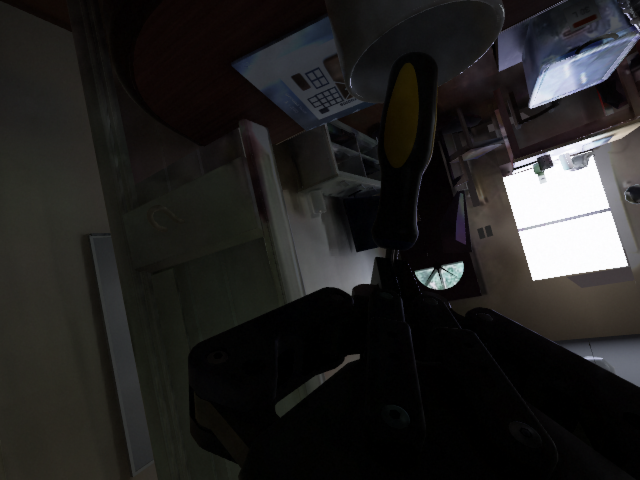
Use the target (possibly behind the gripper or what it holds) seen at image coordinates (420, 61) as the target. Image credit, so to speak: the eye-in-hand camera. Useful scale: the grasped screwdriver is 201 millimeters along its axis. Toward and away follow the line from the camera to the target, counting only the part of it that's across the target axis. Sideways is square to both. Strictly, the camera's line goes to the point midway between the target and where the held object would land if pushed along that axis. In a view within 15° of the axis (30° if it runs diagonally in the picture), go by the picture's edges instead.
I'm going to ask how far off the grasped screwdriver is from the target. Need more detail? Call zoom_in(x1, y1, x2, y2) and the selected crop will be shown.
zoom_in(240, 0, 550, 310)
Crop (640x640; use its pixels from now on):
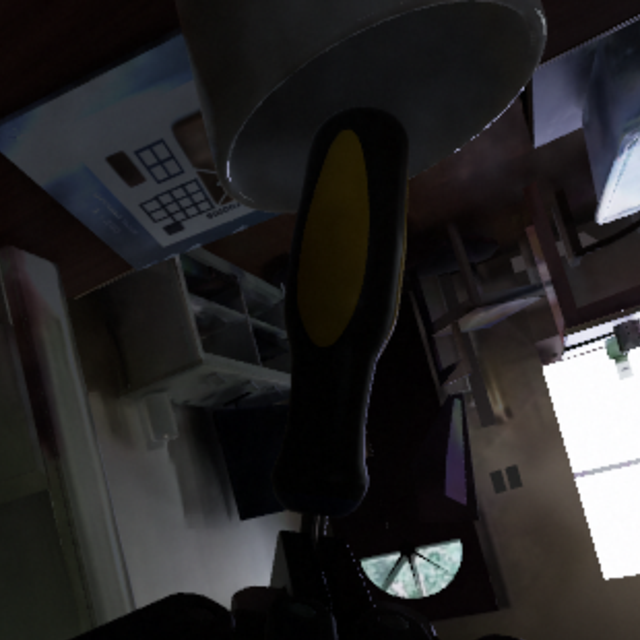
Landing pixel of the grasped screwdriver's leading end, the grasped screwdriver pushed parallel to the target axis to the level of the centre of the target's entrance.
x=359, y=113
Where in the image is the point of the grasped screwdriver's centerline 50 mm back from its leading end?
x=337, y=319
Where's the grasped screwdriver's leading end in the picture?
x=361, y=121
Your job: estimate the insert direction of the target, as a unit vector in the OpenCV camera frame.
[-0.24, -0.97, 0.08]
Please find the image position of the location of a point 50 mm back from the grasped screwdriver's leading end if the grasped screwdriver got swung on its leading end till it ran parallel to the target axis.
x=415, y=311
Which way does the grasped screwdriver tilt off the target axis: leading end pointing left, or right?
Right
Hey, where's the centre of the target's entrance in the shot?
x=372, y=126
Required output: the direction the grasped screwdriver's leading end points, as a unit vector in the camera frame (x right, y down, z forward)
[0.12, -0.99, 0.02]
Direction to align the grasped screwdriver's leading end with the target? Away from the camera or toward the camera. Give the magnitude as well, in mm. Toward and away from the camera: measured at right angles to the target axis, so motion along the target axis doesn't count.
Away, 8.9 mm
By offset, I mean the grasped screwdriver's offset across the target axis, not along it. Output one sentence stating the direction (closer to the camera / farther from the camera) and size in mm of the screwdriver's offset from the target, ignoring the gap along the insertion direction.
The screwdriver is 8.9 mm closer to the camera.
